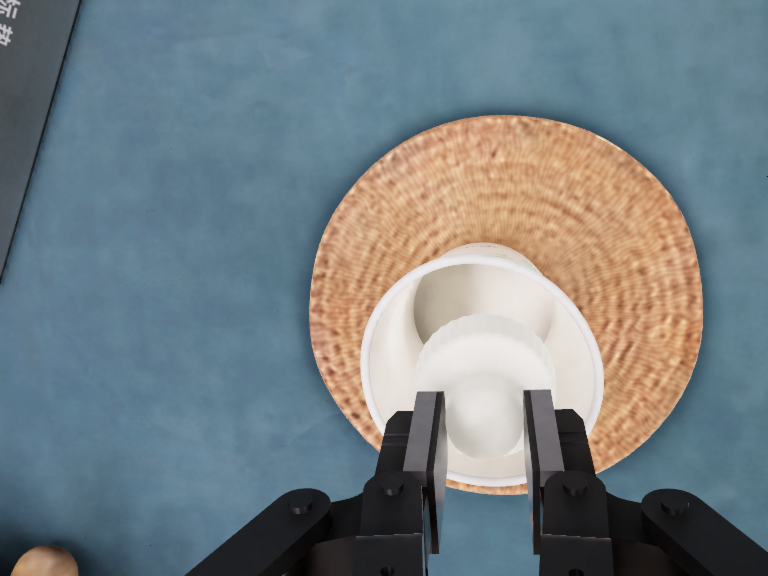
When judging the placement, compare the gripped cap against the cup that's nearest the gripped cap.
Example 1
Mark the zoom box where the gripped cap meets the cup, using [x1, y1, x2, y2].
[280, 100, 750, 570]
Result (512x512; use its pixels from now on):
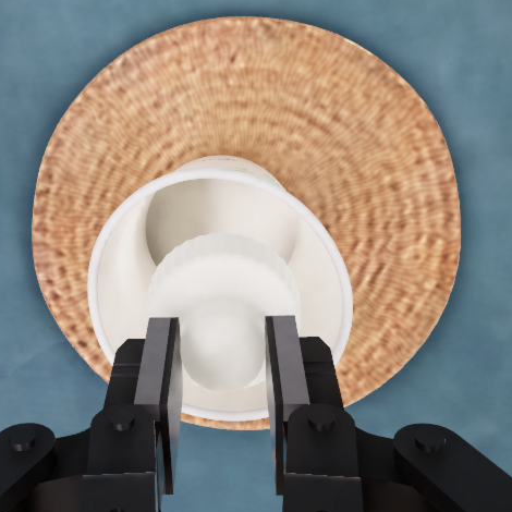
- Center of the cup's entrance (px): [219, 300]
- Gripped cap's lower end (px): [222, 301]
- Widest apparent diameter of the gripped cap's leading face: 151 px
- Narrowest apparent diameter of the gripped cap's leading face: 135 px
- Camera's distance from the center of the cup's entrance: 25.1 cm
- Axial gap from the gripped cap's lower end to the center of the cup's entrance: 14 mm
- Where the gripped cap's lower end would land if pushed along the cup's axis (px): [223, 284]

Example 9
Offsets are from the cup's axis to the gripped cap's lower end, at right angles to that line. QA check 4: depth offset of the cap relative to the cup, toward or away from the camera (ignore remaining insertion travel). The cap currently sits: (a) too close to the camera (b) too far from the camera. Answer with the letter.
a

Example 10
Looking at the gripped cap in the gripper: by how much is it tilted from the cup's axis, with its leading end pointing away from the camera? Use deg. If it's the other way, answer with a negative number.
-7.0

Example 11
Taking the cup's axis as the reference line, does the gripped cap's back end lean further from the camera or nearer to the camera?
Further
